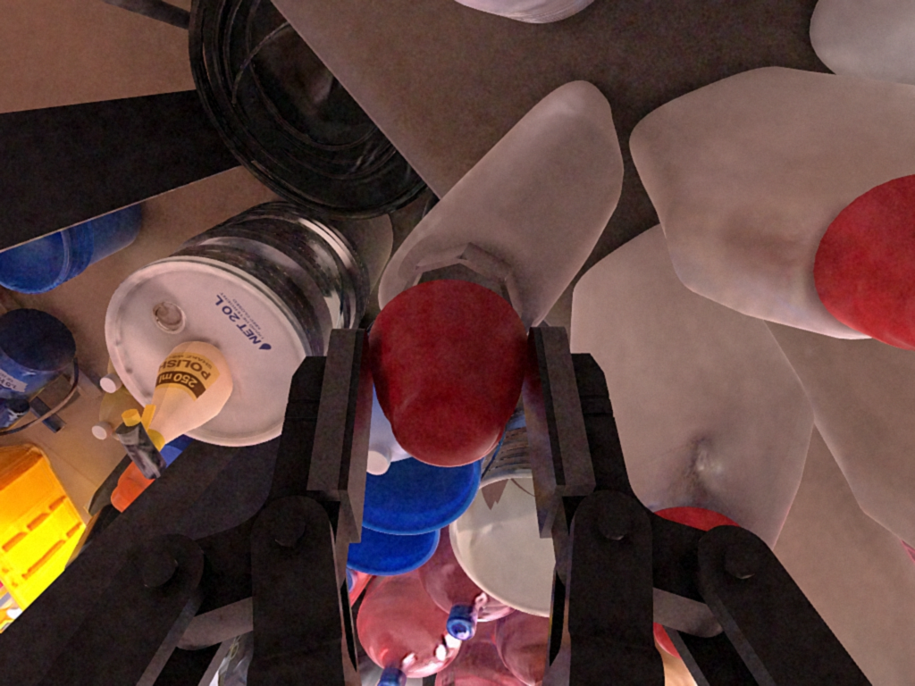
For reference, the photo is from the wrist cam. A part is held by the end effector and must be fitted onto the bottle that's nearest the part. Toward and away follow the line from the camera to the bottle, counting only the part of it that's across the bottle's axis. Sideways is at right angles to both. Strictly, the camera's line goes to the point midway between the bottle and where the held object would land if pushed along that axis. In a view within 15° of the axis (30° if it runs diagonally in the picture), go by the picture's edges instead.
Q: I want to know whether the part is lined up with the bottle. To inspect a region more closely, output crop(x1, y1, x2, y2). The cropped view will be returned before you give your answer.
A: crop(310, 190, 580, 460)
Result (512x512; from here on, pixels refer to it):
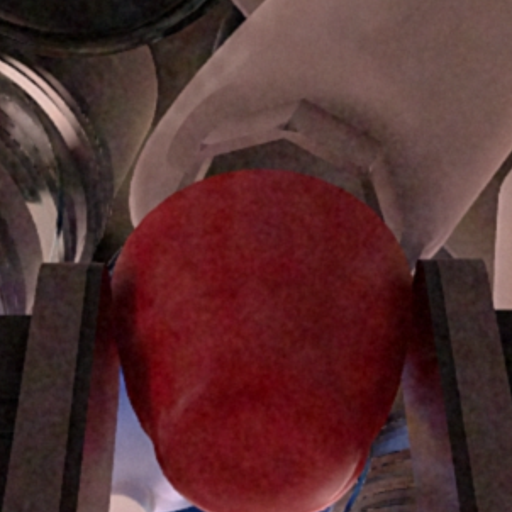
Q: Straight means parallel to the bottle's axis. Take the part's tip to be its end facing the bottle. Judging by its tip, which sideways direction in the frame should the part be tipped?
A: Right
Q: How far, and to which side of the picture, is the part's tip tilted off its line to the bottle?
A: 12° to the left
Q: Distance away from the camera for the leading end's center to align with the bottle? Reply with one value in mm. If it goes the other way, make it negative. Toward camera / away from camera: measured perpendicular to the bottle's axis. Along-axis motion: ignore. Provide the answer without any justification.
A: -4.4
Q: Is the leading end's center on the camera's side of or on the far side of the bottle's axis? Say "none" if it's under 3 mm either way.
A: Far side
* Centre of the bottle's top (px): [275, 239]
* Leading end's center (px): [262, 305]
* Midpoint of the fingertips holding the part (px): [262, 353]
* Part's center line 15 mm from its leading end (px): [262, 376]
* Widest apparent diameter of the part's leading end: 303 px
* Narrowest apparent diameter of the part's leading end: 263 px
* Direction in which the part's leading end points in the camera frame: [-0.01, -0.48, 0.88]
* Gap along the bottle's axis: 8.2 mm
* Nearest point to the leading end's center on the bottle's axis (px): [260, 267]
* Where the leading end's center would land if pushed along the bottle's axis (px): [276, 276]
